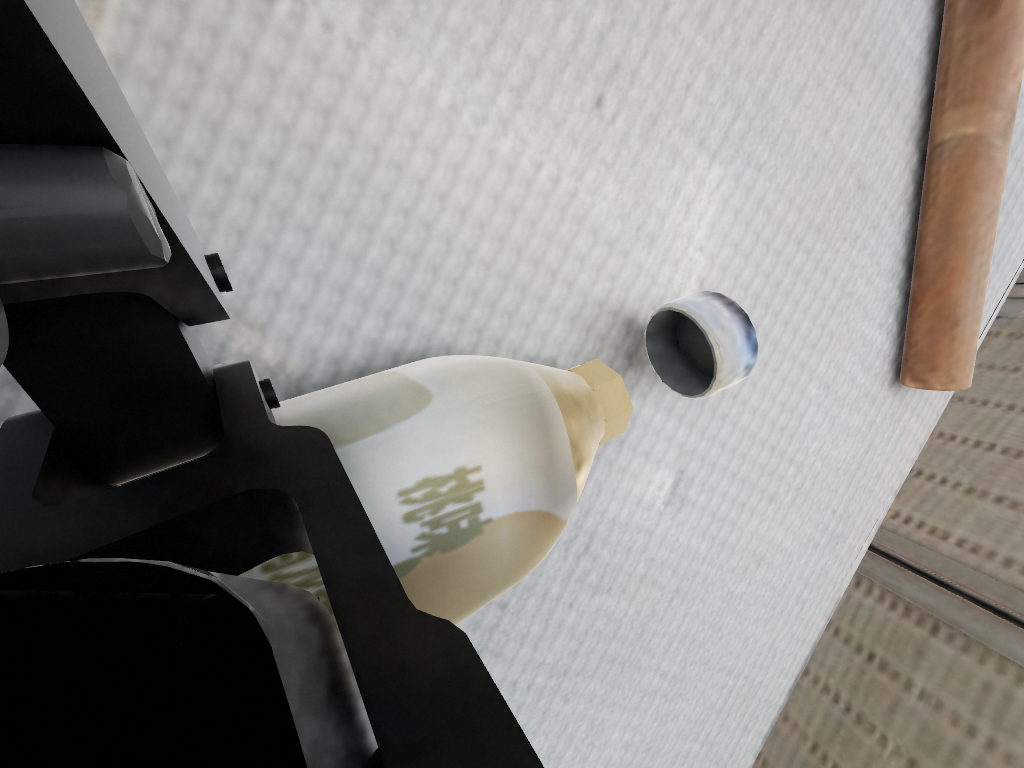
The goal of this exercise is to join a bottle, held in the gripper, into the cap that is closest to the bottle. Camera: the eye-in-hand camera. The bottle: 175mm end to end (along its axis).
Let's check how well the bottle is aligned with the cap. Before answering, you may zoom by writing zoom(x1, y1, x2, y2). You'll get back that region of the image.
zoom(340, 160, 790, 610)
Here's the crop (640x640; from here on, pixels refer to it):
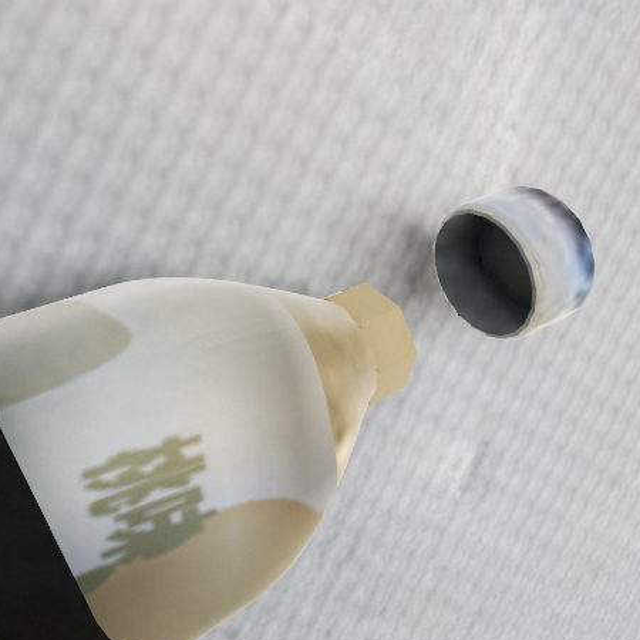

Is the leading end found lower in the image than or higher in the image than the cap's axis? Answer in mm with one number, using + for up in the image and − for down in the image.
-3.6

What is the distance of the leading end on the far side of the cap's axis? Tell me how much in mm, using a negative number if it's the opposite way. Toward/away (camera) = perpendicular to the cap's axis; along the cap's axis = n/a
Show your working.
Leading end at x=370, y=337, cap at x=478, y=275
Gap along the axis ≈ 25.7 mm
Pushed straight in, it lands at x=450, y=302
Its miss has a component of 36.9 px farther from the camera
Scale that way ≈ 2.39 px/mm
Offset = 36.9 / 2.39 = 15.4 mm
Final answer: 15.4

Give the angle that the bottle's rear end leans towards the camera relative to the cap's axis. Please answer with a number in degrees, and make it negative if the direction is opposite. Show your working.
If it were straight, the bottle would be seen about 66° from end-on
It's seen about 51° from end-on
Its rear end leans 66 - 51 = 15° closer to the camera, so its leading end points farther from the camera
Final answer: 15

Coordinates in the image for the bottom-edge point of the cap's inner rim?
x=508, y=335

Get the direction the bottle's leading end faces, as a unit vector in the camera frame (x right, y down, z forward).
[0.83, -0.31, 0.45]
